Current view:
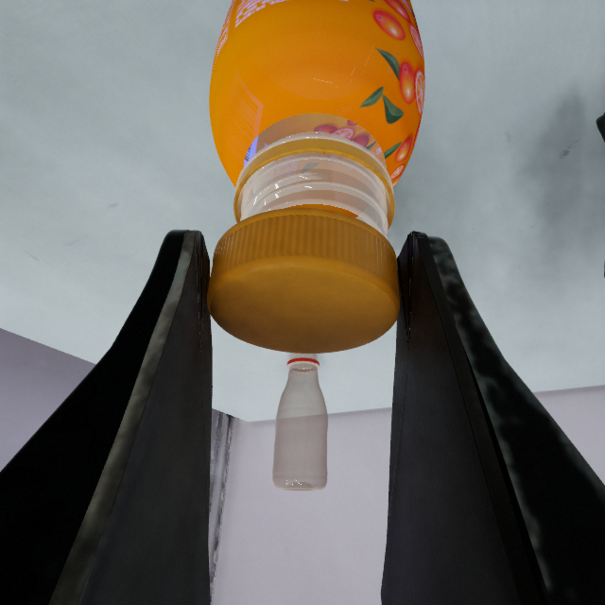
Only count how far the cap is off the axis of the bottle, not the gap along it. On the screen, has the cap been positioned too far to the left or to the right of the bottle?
It has been positioned too far to the left.
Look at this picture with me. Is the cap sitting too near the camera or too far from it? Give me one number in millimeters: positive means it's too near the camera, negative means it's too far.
+2.2 mm
